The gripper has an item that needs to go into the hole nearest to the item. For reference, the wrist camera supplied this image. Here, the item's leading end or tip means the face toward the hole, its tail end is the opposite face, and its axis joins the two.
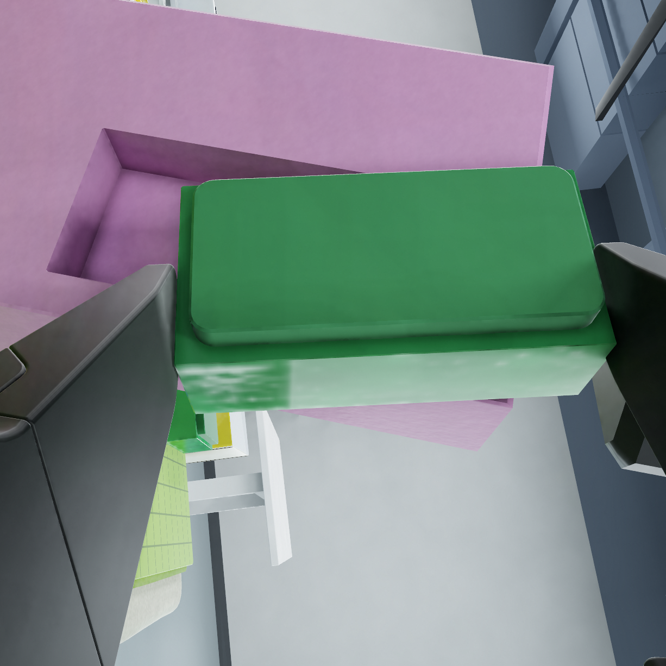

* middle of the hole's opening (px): [236, 225]
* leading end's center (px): [379, 319]
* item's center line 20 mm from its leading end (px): [388, 257]
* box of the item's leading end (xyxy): [193, 236, 579, 414]
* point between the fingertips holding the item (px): [371, 288]
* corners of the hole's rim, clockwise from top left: [102, 127], [420, 182], [390, 337], [45, 271]
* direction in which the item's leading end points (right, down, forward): [0.00, 0.47, 0.89]
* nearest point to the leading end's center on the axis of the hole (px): [234, 216]
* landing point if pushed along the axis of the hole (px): [377, 327]

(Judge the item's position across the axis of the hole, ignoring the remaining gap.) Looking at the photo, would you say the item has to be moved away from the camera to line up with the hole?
Yes

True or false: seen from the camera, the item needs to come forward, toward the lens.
False

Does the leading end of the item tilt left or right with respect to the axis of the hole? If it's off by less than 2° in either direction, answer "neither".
neither

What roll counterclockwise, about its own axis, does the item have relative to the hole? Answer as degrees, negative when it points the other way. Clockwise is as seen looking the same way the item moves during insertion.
15

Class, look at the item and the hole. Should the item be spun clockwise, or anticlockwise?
clockwise

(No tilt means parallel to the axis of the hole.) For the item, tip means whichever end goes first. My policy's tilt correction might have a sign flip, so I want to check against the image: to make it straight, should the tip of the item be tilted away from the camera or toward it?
The tip should be tilted away from the camera.

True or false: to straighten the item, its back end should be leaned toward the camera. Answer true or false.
true
